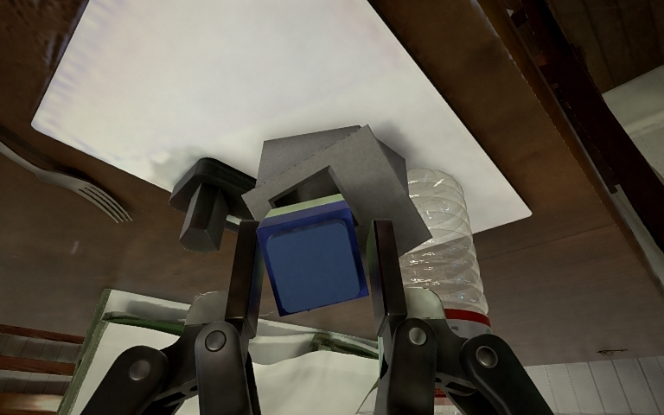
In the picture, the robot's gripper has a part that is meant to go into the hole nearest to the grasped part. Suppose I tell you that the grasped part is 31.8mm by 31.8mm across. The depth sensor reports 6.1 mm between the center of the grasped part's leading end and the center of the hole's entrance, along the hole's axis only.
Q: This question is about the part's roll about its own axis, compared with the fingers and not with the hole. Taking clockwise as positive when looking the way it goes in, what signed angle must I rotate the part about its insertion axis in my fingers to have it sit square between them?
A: 13.3°
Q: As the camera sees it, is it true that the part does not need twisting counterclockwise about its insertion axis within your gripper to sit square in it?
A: Yes
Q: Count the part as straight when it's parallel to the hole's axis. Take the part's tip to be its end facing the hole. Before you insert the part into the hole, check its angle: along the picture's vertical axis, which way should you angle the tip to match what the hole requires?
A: Down
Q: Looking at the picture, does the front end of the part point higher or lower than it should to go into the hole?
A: higher
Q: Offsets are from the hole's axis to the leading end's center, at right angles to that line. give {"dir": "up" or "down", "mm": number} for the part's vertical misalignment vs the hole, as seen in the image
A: {"dir": "down", "mm": 10.0}
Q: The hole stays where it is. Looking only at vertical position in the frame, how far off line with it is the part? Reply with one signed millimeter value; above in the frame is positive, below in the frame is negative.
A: -10.0 mm
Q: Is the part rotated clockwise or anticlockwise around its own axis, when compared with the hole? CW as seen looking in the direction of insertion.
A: clockwise
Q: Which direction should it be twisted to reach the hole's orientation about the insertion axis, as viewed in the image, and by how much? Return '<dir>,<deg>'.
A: counterclockwise,16.7
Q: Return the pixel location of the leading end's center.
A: (313, 235)
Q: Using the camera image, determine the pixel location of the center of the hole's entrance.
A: (317, 213)
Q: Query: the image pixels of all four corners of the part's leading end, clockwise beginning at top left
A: (270, 209), (340, 193), (356, 260), (287, 276)
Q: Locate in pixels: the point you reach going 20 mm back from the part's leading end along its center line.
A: (314, 248)
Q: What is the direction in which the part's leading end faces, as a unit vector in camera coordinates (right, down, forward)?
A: [-0.05, -0.17, 0.98]
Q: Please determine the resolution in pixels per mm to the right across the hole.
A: 2.2
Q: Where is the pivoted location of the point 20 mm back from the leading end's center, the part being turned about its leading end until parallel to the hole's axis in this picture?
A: (313, 238)
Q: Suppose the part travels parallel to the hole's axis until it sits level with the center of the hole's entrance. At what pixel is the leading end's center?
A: (313, 234)
